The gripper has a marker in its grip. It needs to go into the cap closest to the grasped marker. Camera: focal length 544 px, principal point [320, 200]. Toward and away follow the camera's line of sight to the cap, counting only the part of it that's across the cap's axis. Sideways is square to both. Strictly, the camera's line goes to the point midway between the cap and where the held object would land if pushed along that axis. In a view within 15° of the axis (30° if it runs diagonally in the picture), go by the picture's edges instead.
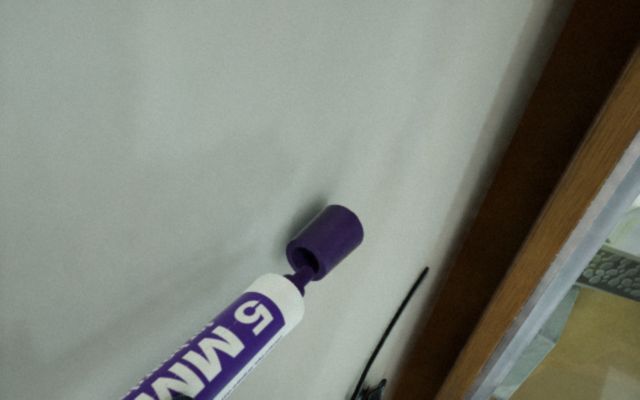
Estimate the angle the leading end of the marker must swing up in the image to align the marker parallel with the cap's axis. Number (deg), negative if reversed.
0
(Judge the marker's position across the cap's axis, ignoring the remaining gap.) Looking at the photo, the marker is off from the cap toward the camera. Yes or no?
Yes
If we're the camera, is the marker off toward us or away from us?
toward us
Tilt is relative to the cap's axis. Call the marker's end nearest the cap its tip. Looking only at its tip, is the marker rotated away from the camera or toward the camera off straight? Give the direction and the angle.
Away from the camera, 10°
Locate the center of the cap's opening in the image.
[305, 261]
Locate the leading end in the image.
[310, 269]
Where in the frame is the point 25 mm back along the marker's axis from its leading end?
[267, 310]
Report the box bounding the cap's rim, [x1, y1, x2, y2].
[291, 246, 318, 275]
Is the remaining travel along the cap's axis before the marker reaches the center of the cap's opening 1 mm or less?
no
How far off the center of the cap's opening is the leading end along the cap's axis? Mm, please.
7.9 mm
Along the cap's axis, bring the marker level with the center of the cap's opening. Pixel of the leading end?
[324, 256]
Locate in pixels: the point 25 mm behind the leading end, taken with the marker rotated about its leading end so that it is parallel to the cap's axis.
[261, 317]
